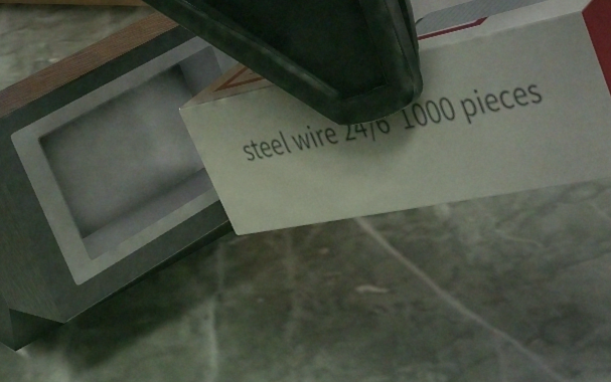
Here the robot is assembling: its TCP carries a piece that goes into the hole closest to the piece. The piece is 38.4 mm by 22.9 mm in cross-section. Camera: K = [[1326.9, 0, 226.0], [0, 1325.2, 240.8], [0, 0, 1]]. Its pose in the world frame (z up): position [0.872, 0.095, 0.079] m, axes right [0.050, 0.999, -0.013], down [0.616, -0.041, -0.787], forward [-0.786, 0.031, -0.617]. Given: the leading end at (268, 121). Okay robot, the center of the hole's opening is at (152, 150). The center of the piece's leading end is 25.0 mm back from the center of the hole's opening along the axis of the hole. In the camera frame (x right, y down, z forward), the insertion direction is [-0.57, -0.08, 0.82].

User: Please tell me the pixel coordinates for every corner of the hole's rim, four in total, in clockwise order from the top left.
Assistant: (36, 138), (211, 44), (255, 161), (90, 261)
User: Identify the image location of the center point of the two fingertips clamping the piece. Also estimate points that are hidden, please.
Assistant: (380, 72)
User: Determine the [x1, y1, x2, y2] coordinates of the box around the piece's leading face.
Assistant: [176, 15, 347, 236]
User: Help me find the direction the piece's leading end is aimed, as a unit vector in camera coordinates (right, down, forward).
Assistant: [-0.75, 0.11, 0.66]
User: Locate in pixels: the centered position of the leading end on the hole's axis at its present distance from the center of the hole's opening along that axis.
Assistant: (232, 153)
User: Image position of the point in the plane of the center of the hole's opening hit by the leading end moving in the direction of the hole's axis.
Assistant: (187, 120)
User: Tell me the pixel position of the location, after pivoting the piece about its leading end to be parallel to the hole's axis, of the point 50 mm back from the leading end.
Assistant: (487, 122)
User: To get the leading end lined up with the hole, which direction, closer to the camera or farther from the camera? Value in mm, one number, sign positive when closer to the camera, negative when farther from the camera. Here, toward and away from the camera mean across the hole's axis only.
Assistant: 7.3
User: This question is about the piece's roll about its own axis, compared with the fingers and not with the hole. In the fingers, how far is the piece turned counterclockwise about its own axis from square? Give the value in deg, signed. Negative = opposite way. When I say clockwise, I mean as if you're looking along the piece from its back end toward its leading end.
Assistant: 4.9
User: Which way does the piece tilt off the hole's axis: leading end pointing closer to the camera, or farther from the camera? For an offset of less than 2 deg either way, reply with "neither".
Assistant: closer
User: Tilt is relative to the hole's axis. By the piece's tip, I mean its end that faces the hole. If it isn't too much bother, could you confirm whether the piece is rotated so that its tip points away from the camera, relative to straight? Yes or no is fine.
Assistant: No
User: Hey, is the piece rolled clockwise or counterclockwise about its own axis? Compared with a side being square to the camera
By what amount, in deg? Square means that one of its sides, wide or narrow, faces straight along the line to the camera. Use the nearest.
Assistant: counterclockwise, 18.2 deg
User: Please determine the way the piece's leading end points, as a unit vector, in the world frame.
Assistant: [-0.48, -0.73, -0.48]
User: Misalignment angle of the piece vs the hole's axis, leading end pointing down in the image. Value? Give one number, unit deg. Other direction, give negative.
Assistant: 10.5
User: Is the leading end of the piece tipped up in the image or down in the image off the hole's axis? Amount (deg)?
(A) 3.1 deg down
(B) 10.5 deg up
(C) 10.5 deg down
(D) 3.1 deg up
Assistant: C
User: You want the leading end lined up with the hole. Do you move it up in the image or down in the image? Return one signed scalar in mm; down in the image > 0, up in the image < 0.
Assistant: 5.6
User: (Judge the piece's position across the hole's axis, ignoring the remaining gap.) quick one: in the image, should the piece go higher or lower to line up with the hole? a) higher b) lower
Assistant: b
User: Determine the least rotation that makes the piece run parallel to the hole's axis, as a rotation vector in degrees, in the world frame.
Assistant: [3, 8, -15]
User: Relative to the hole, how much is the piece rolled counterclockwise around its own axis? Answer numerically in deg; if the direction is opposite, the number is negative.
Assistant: 2.0
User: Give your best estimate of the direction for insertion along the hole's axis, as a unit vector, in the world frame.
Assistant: [-0.72, -0.54, -0.44]
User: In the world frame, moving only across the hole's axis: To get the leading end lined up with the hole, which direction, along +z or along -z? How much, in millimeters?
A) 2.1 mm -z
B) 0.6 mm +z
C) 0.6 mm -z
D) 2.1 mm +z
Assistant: A
